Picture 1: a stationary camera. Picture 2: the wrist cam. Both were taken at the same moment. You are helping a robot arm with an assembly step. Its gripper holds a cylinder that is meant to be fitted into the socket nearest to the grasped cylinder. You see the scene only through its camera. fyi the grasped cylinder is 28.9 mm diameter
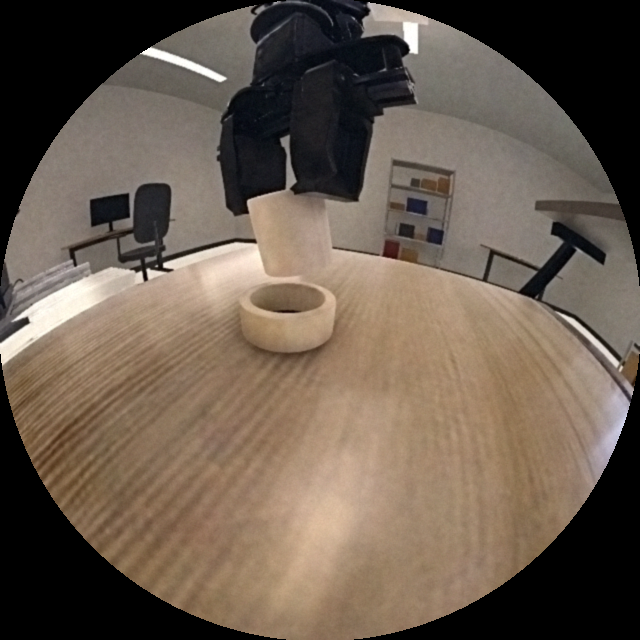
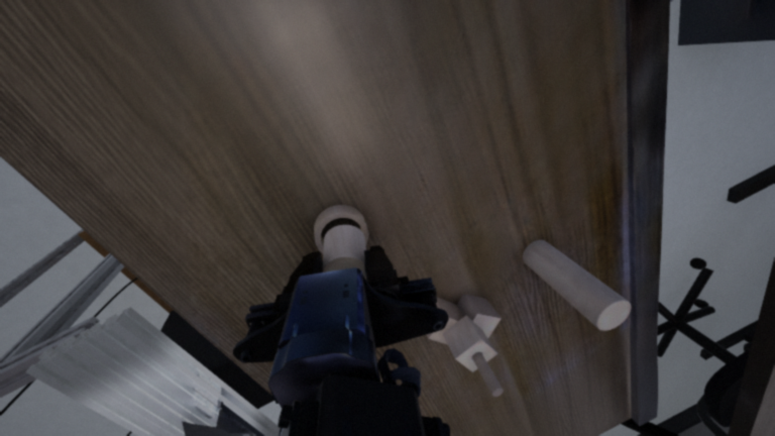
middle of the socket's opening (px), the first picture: [287, 295]
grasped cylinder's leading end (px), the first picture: [298, 263]
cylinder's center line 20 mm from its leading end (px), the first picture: [289, 216]
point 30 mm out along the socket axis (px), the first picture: [290, 223]
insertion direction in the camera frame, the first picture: [-0.07, 0.88, 0.47]
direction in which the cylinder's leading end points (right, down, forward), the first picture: [0.16, 0.82, 0.55]
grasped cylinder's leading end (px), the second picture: [344, 239]
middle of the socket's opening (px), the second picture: [342, 237]
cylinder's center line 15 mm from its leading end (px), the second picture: [345, 255]
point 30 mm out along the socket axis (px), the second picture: [347, 258]
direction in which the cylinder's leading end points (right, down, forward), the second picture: [-0.13, -0.63, 0.77]
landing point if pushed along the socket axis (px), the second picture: [342, 231]
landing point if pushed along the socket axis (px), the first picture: [297, 293]
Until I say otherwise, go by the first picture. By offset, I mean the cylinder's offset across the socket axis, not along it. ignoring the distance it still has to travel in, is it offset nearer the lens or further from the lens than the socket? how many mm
further from the lens, 2.9 mm
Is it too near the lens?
No
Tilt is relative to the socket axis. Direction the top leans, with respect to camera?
Toward the camera.
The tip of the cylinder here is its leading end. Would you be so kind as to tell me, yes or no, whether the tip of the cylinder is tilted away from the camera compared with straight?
Yes
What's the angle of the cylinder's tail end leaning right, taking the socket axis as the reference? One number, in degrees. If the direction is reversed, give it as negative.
-14
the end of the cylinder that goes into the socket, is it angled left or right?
right
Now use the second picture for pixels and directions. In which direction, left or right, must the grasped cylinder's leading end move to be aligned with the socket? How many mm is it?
1.2 mm left
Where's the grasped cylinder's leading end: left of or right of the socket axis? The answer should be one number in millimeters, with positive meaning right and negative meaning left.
1.2
